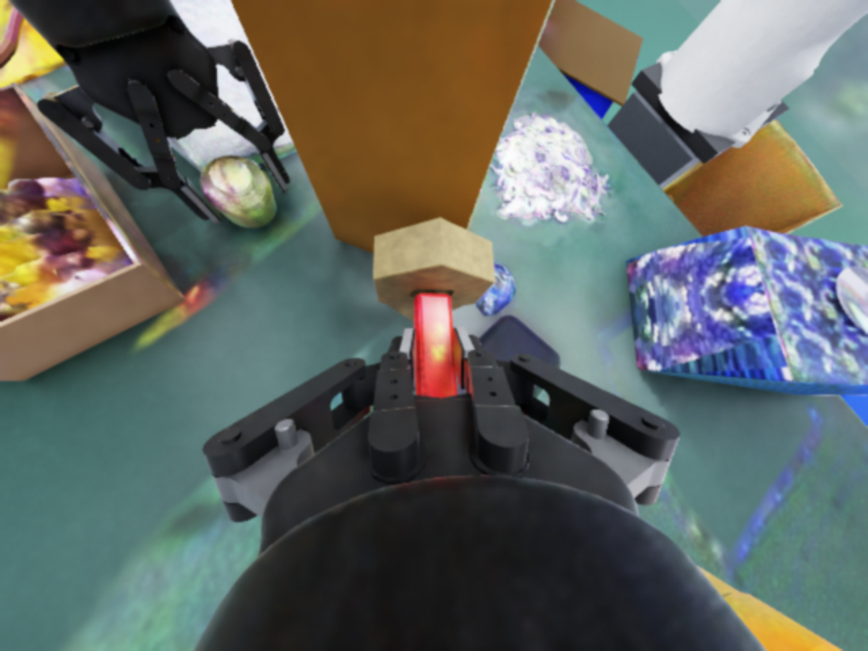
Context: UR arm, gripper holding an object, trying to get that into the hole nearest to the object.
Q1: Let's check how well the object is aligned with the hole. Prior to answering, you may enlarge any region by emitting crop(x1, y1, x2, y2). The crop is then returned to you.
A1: crop(320, 200, 520, 400)
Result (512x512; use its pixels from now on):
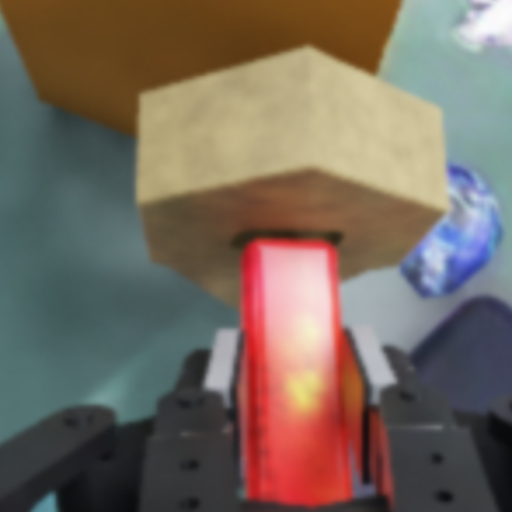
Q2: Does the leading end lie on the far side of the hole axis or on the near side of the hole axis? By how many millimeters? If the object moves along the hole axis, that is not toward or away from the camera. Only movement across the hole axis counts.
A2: Can't tell exactly from this view: probably between 8.0 mm to the near side and 4.0 mm to the far side. A closer look or another angle would help.
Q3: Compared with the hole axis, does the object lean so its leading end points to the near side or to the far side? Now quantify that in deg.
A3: Far side, 0.9 deg
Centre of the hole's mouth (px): [287, 240]
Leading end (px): [287, 243]
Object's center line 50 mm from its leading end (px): [296, 435]
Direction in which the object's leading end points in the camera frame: [-0.04, -0.97, 0.25]
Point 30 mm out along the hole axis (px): [290, 349]
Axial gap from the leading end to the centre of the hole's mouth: 2.5 mm
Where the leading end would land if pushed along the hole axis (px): [287, 234]
